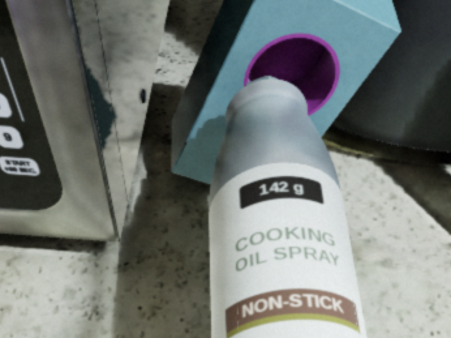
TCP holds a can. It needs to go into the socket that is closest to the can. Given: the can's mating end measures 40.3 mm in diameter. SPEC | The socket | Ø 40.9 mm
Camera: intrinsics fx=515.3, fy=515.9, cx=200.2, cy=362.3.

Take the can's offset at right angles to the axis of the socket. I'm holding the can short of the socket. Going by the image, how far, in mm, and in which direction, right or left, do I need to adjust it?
13.1 mm, right
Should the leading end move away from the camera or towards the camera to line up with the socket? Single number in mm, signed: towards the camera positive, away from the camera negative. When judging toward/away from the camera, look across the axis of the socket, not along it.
-5.8
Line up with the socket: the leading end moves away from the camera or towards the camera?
away
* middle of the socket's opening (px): [291, 81]
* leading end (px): [264, 101]
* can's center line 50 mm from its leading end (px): [272, 183]
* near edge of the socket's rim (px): [287, 39]
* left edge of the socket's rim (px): [248, 91]
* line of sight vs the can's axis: 37.5°
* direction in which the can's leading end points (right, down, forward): [-0.01, -0.90, 0.44]
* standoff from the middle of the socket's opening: 17.1 mm
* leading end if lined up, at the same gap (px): [294, 105]
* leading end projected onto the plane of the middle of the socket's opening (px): [261, 76]
